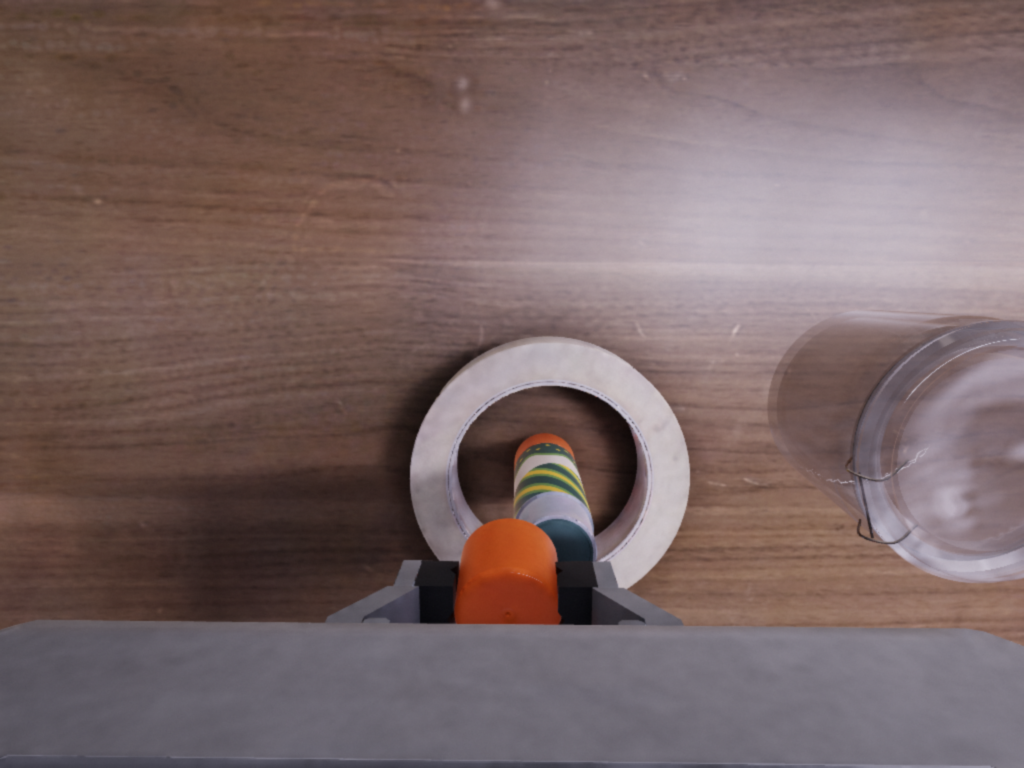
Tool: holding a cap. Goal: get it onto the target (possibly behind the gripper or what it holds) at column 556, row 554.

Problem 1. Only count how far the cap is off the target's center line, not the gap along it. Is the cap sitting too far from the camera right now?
No

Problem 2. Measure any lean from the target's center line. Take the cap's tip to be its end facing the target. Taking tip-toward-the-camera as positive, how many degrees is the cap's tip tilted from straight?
8.3 degrees

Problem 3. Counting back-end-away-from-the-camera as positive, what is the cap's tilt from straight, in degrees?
8.3 degrees

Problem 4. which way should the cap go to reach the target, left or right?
right
